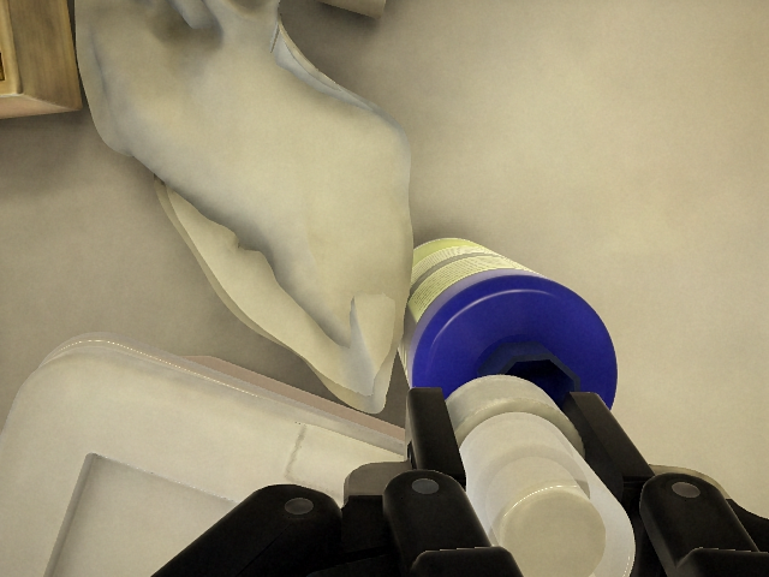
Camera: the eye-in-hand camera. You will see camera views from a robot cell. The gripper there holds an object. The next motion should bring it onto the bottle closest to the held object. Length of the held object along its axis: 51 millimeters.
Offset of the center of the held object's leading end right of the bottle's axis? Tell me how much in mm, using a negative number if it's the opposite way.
-10.9
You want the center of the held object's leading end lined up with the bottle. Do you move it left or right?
right
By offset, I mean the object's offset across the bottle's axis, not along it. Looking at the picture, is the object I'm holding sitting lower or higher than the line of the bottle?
lower
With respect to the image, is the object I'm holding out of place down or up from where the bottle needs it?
down
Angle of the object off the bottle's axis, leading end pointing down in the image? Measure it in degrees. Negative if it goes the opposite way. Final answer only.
0
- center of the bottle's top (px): (534, 400)
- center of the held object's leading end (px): (497, 441)
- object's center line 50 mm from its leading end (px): (560, 551)
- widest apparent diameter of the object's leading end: 137 px
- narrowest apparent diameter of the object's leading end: 130 px
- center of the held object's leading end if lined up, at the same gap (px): (551, 419)
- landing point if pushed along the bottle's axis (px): (485, 420)
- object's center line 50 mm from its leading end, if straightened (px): (561, 549)
